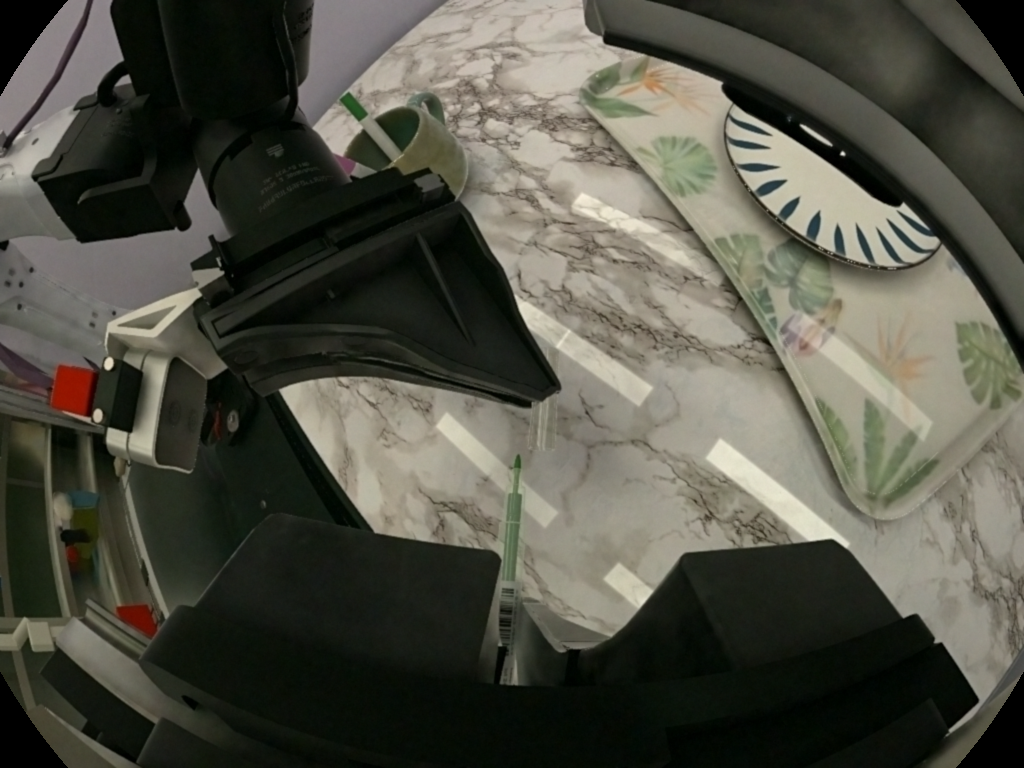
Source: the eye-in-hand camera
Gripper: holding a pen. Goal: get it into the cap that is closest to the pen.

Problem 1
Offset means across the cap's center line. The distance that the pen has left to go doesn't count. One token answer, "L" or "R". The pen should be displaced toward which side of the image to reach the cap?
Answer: R

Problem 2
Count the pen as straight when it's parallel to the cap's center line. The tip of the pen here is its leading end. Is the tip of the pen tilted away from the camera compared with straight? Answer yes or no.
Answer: yes

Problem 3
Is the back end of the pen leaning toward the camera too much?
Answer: Yes

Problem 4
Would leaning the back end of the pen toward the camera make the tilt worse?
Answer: Yes
